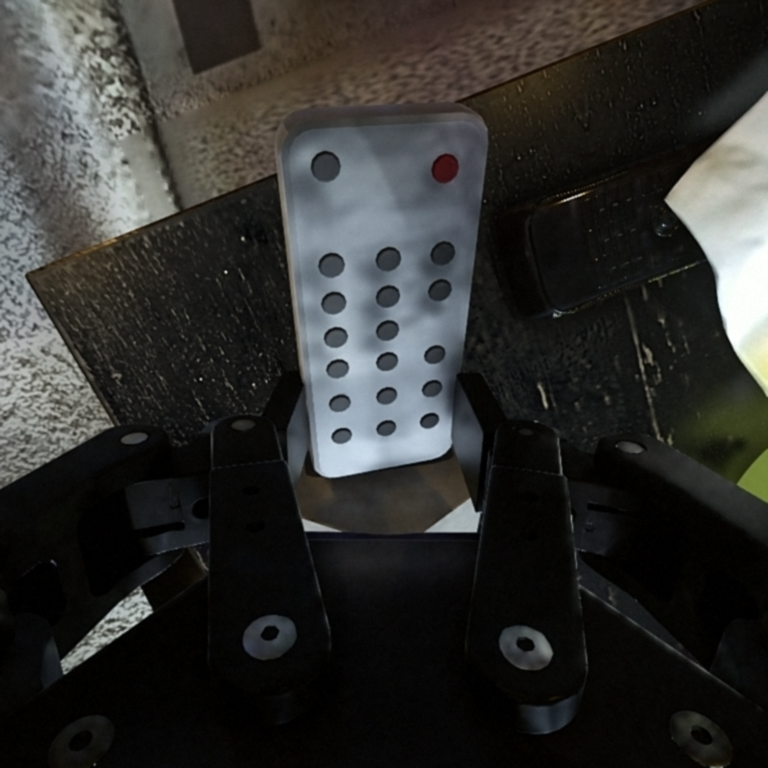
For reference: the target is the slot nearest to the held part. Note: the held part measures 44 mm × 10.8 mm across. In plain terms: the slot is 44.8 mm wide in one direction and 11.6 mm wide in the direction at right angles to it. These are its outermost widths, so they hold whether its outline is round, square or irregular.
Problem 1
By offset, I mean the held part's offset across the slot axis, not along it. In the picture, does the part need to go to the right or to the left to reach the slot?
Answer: It needs to go to the left.
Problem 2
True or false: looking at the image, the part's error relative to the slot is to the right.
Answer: True
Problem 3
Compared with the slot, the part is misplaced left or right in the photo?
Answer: Right
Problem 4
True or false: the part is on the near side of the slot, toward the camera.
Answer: True
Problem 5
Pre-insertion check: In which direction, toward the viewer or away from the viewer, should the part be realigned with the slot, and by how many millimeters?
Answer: Away from the viewer, 15 mm
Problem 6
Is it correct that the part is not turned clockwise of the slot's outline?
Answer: Yes
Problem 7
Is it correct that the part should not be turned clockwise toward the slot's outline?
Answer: No
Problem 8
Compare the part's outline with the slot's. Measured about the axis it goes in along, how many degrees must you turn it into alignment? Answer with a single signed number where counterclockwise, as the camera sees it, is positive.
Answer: -5.0 degrees
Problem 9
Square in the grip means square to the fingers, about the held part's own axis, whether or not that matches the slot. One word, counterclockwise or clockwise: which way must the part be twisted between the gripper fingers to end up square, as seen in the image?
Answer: clockwise
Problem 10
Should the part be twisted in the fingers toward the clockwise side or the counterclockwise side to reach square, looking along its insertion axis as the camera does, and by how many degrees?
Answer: the clockwise side, 13.9 degrees
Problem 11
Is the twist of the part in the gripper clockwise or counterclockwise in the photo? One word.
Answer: counterclockwise
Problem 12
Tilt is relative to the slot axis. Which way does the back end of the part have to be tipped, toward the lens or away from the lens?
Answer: Toward the lens
